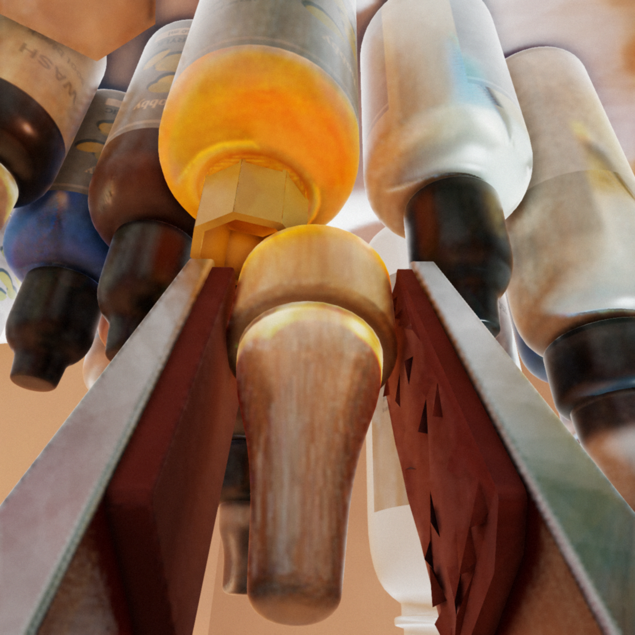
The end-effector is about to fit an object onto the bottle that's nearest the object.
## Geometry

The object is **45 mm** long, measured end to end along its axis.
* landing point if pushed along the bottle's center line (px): [315, 265]
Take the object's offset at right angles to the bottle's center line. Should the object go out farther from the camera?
No
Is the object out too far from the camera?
Yes
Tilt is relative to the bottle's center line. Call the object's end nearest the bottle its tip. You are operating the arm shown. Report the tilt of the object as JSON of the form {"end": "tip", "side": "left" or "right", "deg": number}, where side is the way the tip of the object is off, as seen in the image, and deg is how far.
{"end": "tip", "side": "right", "deg": 2}
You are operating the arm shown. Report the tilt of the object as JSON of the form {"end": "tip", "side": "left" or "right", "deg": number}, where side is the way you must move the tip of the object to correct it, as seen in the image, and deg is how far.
{"end": "tip", "side": "left", "deg": 2}
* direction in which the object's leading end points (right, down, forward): [0.03, -0.61, 0.79]
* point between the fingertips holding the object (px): [311, 332]
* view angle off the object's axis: 35°
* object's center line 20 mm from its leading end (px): [308, 387]
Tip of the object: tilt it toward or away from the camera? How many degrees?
Toward, 19°
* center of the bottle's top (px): [246, 254]
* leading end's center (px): [314, 291]
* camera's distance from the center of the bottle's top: 7.8 cm
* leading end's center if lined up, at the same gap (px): [243, 279]
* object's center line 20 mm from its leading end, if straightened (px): [309, 416]
